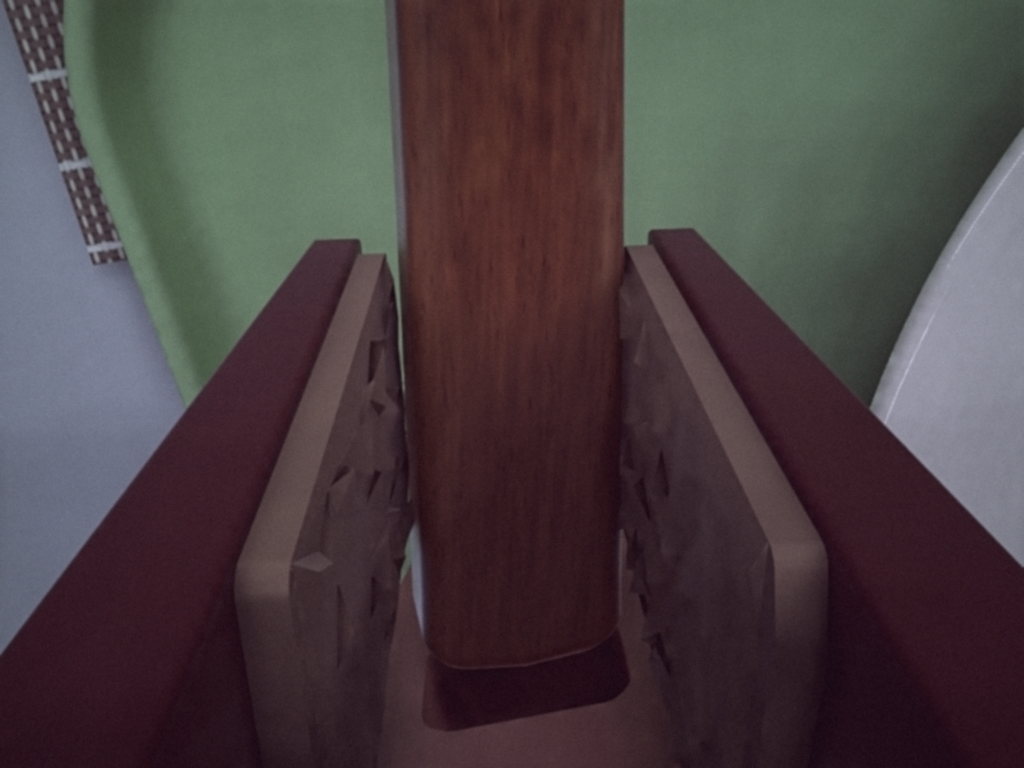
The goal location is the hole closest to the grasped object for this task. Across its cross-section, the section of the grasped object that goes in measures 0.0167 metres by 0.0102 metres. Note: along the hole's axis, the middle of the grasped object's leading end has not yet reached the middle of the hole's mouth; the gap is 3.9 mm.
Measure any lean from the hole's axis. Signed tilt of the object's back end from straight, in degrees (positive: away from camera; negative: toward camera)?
-2°
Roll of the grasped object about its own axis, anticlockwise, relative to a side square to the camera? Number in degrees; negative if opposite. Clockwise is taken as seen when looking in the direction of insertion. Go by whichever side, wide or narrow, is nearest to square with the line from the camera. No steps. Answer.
12
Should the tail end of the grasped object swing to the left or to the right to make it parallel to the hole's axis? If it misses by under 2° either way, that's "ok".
Left
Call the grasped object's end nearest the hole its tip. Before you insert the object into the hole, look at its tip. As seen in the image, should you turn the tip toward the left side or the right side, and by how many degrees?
The right side, 11 degrees
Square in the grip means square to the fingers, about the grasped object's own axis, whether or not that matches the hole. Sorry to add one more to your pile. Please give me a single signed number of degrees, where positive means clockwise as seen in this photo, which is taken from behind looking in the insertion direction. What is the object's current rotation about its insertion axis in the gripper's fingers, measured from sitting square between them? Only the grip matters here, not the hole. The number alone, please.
-11
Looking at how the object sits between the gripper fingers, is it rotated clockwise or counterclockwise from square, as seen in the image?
Counterclockwise
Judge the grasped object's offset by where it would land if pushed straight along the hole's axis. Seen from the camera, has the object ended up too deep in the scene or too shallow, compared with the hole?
Too shallow
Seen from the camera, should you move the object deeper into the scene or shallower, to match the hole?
Deeper
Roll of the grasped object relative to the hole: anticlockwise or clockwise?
Anticlockwise
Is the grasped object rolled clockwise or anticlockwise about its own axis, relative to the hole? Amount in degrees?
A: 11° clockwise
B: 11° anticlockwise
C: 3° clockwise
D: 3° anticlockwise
B
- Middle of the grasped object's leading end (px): (517, 640)
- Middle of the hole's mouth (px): (523, 670)
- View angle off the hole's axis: 51°
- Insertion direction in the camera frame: [0.21, 0.90, 0.37]
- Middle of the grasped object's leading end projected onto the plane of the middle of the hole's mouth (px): (526, 674)
